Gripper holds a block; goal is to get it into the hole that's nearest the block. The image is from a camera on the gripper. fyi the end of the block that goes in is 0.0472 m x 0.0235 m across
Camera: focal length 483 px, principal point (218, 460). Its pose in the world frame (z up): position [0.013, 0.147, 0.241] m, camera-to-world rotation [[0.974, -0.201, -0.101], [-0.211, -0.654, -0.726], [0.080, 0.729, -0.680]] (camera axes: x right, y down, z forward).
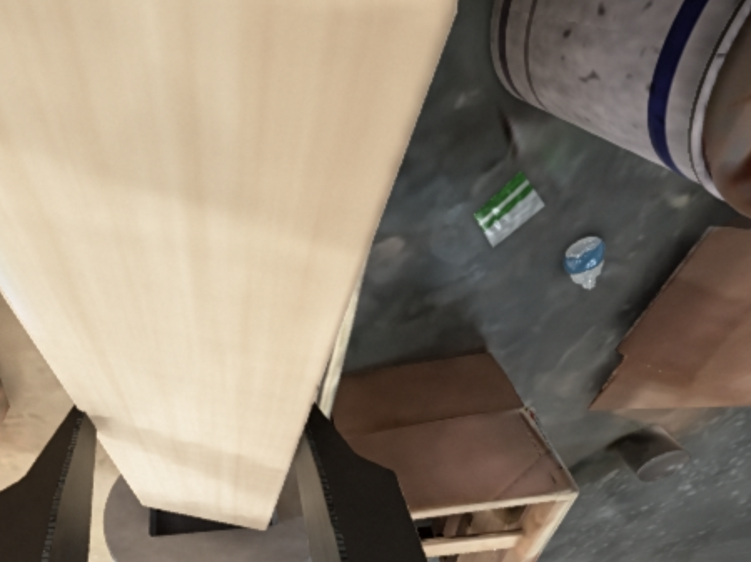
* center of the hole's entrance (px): (211, 504)
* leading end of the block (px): (210, 488)
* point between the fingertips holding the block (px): (190, 392)
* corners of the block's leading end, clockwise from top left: (157, 448), (277, 472), (266, 531), (141, 505)
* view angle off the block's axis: 17 degrees
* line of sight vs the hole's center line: 38 degrees
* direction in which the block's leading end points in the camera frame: [0.02, 0.34, 0.94]
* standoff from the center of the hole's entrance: 9.7 mm
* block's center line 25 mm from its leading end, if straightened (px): (205, 441)
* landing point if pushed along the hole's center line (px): (211, 504)
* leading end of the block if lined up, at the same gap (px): (210, 488)
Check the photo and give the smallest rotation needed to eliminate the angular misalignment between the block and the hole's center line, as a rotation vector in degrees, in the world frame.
[-23, 4, 0]
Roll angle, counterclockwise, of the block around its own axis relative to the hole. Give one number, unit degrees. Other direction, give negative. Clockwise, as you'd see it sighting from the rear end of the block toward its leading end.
-18
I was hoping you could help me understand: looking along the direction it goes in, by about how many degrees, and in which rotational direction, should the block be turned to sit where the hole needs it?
18° counterclockwise
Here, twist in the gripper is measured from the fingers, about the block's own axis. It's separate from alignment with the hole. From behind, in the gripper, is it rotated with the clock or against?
with
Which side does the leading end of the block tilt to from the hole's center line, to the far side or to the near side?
far side
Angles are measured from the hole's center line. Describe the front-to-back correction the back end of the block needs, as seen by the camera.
Leaning away from the camera
